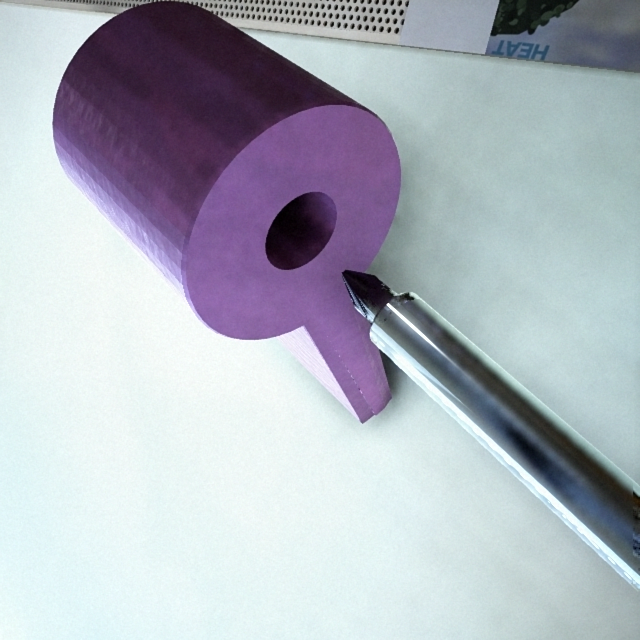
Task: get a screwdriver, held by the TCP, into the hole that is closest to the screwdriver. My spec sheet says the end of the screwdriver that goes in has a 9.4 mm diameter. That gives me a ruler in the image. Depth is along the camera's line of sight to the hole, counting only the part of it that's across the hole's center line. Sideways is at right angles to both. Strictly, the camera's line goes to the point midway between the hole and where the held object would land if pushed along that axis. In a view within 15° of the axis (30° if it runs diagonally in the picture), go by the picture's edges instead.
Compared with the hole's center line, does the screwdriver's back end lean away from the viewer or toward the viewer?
Away
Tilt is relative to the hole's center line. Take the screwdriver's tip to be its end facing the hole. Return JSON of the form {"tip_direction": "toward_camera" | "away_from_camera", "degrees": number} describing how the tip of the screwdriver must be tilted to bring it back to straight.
{"tip_direction": "away_from_camera", "degrees": 5}
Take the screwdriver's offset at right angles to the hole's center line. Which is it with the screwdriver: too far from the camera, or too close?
Too far from the camera, 6.7 mm.
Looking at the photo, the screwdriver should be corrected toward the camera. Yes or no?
Yes
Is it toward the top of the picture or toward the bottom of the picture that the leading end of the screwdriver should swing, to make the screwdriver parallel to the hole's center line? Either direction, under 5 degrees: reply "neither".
neither
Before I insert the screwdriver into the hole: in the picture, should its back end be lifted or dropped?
Lifted
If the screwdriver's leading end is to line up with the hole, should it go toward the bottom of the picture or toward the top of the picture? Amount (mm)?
Up, 0.7 mm
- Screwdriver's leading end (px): (343, 272)
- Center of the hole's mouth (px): (302, 231)
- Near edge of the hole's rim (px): (278, 212)
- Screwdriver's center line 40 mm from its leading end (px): (543, 452)
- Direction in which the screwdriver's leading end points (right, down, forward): [-0.62, -0.60, 0.50]
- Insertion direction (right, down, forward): [-0.61, -0.56, 0.57]
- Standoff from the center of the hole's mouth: 6.0 mm
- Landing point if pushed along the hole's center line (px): (320, 253)
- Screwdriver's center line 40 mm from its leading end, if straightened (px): (545, 440)
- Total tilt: 5 degrees
